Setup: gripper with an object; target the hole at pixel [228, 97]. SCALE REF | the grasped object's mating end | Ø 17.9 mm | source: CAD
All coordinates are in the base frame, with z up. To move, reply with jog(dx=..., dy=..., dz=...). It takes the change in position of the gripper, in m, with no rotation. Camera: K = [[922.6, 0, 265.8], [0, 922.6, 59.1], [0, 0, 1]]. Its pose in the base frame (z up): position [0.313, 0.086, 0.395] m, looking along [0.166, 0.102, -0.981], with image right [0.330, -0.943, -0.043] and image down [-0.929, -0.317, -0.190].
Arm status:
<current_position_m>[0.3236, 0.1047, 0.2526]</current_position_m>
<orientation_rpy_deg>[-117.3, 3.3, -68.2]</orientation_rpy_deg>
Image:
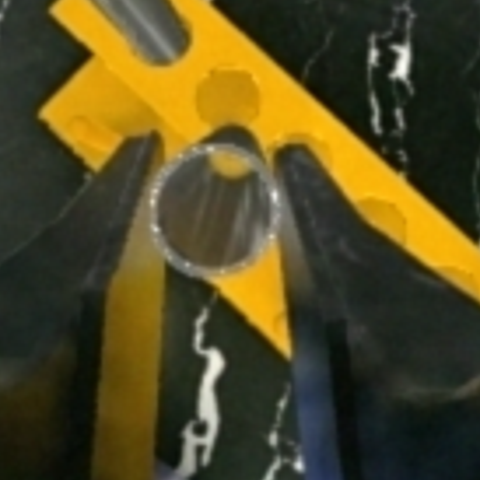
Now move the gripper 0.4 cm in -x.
jog(dx=-0.0040, dy=0.0000, dz=0.0000)
